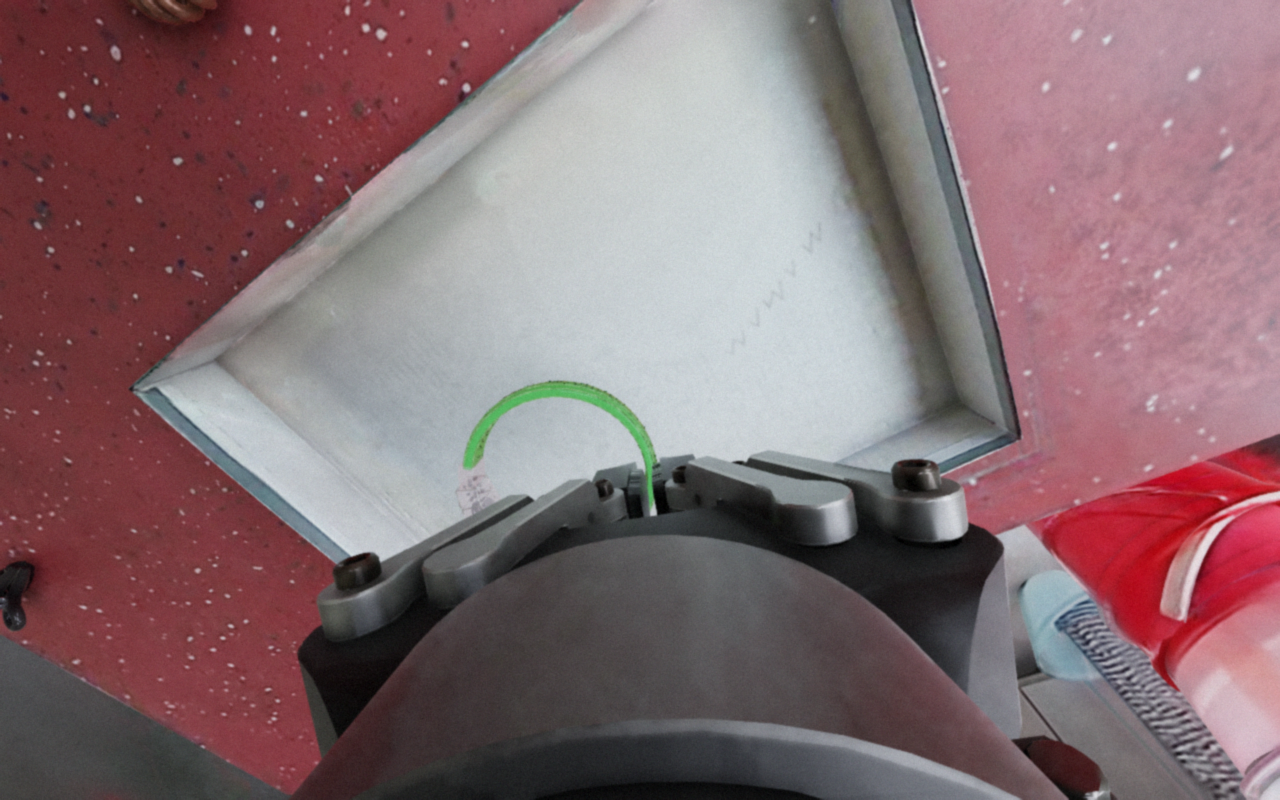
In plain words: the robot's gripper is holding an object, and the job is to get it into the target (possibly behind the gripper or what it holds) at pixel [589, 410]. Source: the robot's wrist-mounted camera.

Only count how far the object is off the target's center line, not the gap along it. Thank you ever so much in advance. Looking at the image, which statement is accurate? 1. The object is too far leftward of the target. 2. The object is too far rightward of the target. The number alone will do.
1
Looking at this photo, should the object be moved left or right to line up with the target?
It should be moved right.
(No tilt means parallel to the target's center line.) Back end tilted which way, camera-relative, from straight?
Toward the camera.
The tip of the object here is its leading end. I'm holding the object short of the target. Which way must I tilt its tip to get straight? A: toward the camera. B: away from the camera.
A
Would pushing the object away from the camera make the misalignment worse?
Yes
